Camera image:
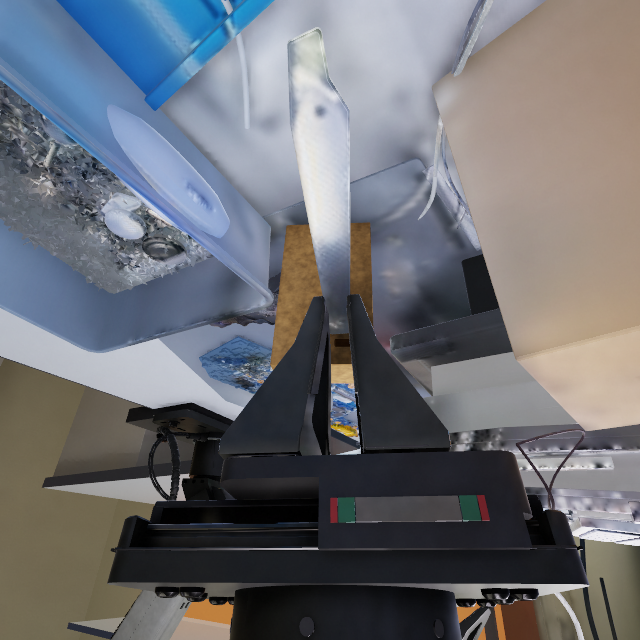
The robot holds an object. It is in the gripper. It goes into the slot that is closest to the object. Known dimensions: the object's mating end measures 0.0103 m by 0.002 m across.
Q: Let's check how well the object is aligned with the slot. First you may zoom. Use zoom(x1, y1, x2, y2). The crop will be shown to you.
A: zoom(280, 270, 390, 380)
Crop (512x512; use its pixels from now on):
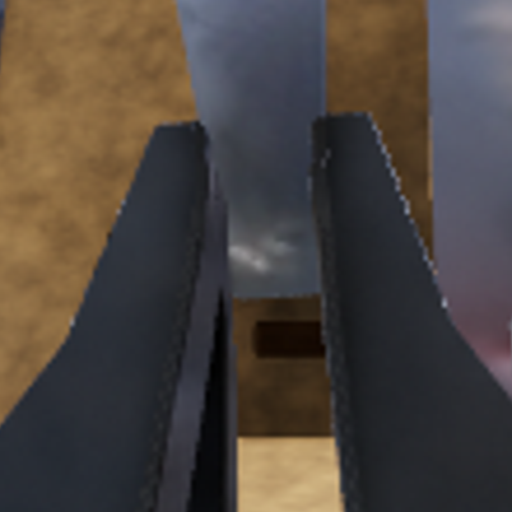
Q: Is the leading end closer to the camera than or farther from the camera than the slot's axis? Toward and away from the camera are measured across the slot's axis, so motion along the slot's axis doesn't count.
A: Closer
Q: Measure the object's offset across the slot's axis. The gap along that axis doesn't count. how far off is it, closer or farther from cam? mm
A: closer, 1.8 mm
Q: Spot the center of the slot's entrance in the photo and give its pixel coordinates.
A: (312, 338)
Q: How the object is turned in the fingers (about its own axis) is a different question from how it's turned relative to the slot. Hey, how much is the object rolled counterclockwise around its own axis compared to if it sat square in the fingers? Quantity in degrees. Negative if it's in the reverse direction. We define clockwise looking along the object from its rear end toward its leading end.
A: 1
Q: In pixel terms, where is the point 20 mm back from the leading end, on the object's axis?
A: (269, 162)
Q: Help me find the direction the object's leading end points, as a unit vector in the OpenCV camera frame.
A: [0.09, 0.60, 0.79]
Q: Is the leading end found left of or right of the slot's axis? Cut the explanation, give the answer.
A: Left
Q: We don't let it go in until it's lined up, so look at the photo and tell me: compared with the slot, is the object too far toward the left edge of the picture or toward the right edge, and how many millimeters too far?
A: Toward the left edge, 2.9 mm
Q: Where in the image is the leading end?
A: (279, 291)
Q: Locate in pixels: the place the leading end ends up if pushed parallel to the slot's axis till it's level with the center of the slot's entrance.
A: (286, 356)
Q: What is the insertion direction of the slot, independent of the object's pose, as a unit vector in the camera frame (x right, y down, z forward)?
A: [0.09, 0.52, 0.85]
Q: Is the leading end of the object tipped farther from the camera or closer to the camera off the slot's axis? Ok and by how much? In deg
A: 6° closer
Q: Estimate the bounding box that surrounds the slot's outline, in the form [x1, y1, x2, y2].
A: [252, 320, 373, 357]
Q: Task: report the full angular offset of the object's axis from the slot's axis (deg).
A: 6
